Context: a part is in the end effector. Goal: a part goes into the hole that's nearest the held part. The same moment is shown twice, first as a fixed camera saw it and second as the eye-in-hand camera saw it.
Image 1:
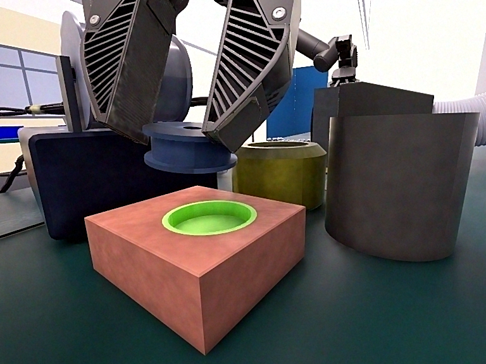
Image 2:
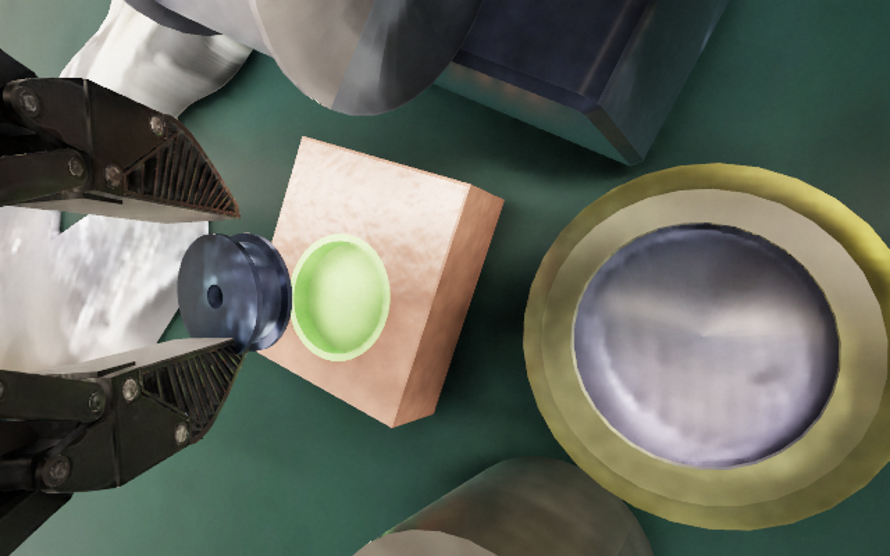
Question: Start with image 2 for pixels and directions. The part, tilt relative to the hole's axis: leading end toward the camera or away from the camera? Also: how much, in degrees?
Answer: toward, 4°
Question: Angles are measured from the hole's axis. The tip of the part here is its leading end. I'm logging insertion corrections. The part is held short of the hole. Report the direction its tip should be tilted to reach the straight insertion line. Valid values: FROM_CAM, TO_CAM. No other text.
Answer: FROM_CAM
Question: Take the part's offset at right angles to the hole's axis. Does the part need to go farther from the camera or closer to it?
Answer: Closer to the camera, by 12.3 mm.
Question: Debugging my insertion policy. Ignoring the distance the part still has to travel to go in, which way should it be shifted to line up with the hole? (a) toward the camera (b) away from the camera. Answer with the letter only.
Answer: a
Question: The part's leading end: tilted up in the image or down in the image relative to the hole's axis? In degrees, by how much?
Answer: up, 8°
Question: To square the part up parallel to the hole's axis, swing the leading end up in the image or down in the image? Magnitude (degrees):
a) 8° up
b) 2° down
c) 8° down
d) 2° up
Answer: c
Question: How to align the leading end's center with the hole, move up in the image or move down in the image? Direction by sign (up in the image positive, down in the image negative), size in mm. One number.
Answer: -0.8
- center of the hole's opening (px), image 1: [210, 214]
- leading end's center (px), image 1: [192, 159]
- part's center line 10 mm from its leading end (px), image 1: [192, 137]
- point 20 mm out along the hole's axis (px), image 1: [208, 177]
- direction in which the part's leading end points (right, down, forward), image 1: [-0.07, 0.94, 0.34]
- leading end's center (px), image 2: [250, 292]
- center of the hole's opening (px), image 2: [336, 297]
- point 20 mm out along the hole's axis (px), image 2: [300, 295]
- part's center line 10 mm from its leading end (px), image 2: [226, 295]
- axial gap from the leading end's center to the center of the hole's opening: 31.1 mm
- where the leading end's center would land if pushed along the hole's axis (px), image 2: [311, 294]
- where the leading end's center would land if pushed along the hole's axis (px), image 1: [197, 223]
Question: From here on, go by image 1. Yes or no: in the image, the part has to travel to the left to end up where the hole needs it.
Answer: No
